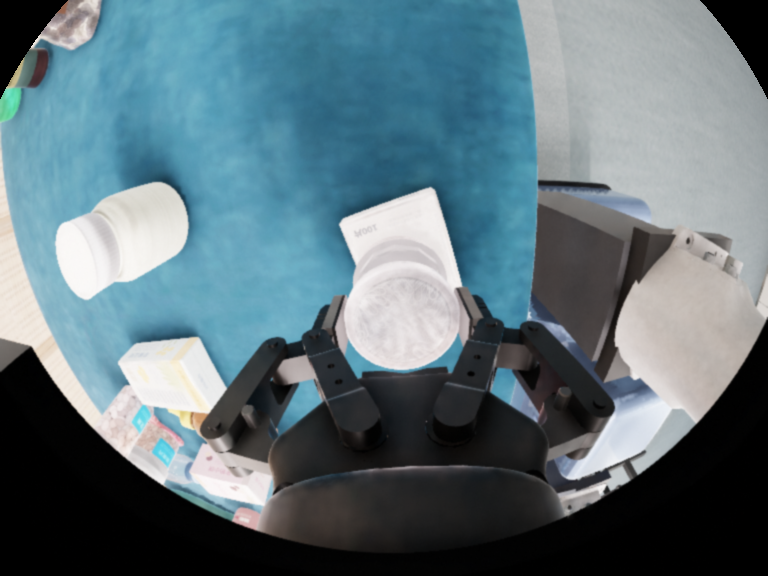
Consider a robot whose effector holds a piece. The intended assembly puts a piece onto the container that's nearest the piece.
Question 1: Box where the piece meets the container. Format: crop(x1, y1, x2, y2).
crop(320, 260, 480, 420)
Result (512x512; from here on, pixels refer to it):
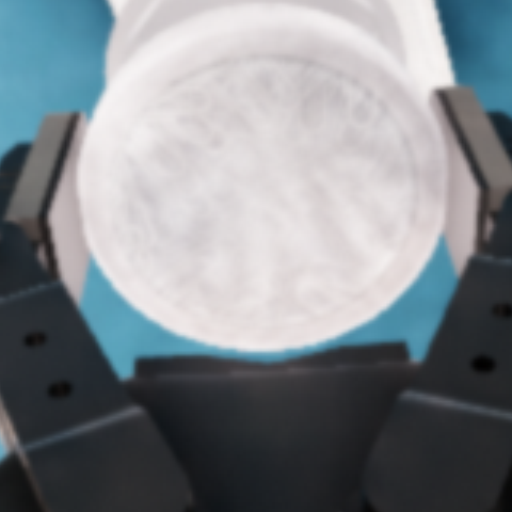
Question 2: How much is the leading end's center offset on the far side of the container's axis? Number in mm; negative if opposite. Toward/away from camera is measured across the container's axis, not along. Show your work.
Leading end at (262,176), container at (259,98)
Gap along the axis ≈ 25.5 mm
Pushed straight on, it lands at (256,110)
Its miss has a component of 12.0 px away from the camera
Scale that way ≈ 4.54 px/mm
Offset = 12.0 / 4.54 = 2.6 mm
So: +2.6
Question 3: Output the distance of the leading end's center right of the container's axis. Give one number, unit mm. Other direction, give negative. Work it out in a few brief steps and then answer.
Leading end at (262,176), container at (259,98)
Gap along the axis ≈ 25.5 mm
Pushed straight on, it lands at (256,110)
Its miss has a component of 4.2 px left
Scale that way ≈ 5.07 px/mm
Offset = 4.2 / 5.07 = 0.8 mm
So: -0.8
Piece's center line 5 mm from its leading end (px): (263,189)
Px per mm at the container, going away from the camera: 4.6
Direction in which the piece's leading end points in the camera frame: [0.03, -0.36, 0.93]
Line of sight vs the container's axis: 26°
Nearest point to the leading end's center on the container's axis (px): (266,162)
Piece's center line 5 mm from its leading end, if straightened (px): (264,191)
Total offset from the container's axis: 2.8 mm
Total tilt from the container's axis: 5°
